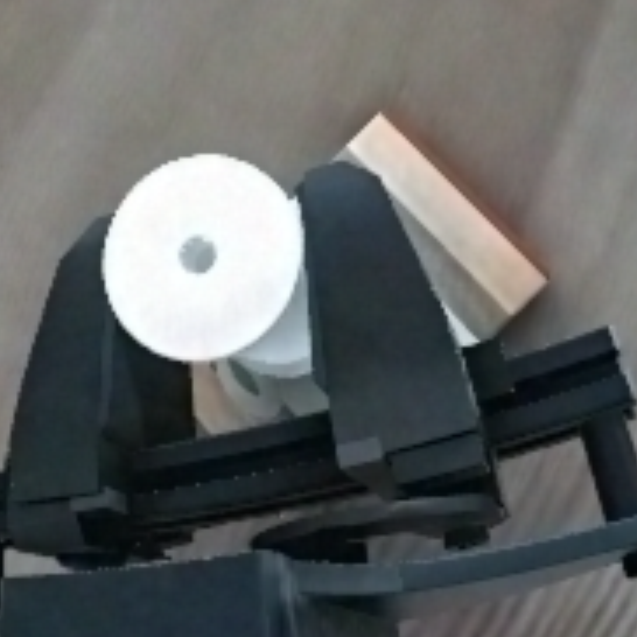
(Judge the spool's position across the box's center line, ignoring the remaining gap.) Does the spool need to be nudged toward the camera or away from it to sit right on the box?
Toward it

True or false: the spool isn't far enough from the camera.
False

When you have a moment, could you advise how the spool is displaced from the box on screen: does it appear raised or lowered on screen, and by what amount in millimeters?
Raised, 3.2 mm

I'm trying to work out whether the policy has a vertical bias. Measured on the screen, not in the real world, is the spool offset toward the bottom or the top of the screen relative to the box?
Top

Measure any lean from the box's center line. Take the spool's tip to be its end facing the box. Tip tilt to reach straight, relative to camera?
3° toward the camera.

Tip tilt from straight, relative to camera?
3° away from the camera.

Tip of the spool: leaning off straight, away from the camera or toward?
Away

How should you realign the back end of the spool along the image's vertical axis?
Tilt it down

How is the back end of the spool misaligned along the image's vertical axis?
Tilted up
